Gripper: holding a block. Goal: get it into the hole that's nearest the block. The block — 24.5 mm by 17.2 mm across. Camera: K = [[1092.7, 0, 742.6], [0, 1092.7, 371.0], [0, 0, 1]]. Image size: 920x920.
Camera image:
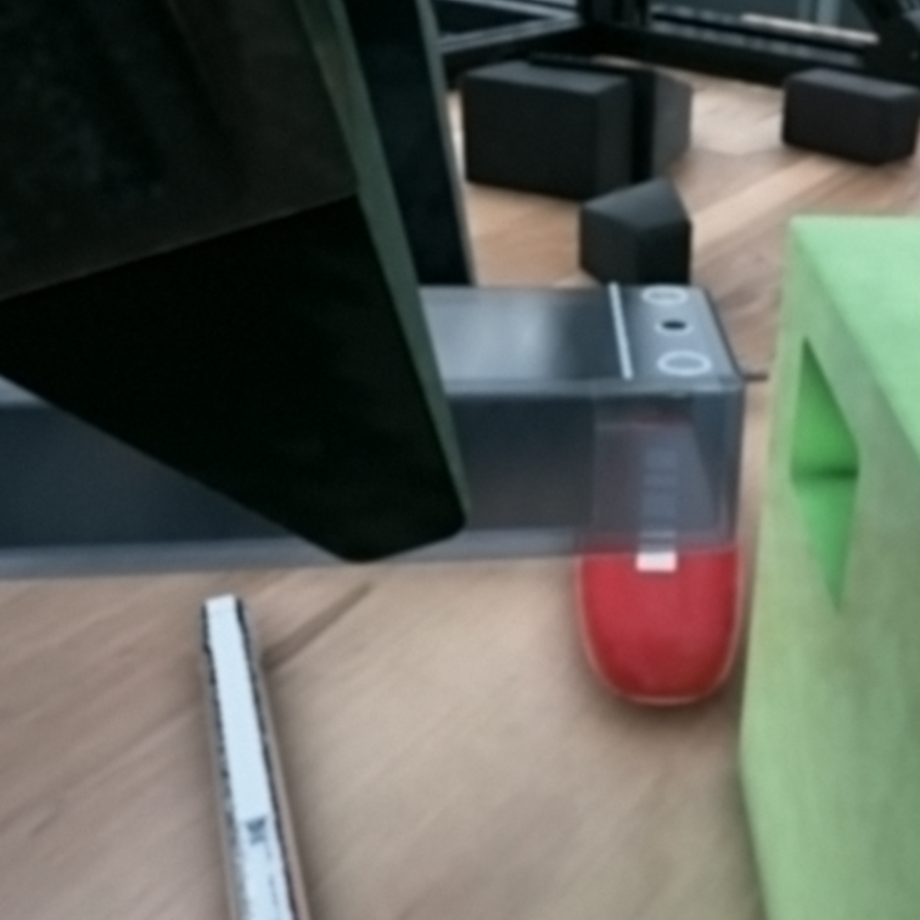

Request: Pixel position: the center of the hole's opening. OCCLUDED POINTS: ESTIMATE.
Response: [820, 466]

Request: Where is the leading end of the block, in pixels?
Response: [723, 409]

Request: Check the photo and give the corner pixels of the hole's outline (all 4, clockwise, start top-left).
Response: [804, 329], [861, 454], [838, 621], [788, 475]

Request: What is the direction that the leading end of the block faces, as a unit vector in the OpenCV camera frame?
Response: [0.99, -0.01, 0.17]

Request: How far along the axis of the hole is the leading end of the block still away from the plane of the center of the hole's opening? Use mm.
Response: 10.5 mm

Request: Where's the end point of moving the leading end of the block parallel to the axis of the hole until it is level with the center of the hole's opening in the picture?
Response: [830, 408]

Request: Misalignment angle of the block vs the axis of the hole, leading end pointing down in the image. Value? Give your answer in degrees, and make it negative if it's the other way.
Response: -1

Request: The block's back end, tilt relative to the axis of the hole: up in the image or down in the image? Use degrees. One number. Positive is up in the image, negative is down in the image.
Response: -1

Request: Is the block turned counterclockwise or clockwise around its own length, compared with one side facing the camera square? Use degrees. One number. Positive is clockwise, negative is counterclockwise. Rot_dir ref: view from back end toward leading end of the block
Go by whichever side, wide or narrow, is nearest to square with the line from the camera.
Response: +26

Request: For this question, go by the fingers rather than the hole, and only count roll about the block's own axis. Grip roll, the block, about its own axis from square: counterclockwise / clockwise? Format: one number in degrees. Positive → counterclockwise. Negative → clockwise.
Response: +6

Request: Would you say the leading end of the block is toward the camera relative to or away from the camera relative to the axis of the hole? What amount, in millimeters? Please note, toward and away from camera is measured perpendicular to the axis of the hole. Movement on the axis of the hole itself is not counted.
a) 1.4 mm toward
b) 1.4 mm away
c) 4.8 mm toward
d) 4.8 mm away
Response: c

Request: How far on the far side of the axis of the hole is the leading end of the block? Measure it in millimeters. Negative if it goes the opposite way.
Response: -4.8

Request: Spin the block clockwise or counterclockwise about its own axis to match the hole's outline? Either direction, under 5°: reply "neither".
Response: neither

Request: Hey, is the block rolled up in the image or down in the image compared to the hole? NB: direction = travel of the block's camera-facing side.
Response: Up

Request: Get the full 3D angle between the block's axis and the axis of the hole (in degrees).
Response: 1°
